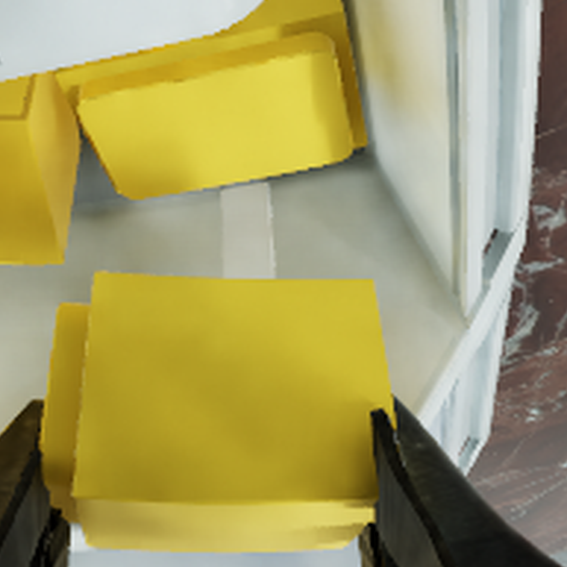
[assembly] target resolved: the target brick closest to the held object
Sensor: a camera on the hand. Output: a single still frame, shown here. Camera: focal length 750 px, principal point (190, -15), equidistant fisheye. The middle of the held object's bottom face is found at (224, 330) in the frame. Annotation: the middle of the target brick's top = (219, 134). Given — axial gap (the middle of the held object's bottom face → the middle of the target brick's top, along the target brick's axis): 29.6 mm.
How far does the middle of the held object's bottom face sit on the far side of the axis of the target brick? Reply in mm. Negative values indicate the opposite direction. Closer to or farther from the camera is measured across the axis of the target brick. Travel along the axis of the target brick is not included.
13
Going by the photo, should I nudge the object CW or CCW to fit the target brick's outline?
Nudge it 20° CCW.
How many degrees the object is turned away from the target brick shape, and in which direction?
20° clockwise
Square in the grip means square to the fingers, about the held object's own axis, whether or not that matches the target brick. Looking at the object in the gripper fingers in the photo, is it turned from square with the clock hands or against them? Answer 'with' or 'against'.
with
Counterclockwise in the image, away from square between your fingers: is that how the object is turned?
No
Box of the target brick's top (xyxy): [68, 45, 357, 204]
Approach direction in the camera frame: [0.00, -0.57, 0.82]
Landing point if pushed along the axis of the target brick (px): (219, 184)
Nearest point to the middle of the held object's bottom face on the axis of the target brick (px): (225, 285)
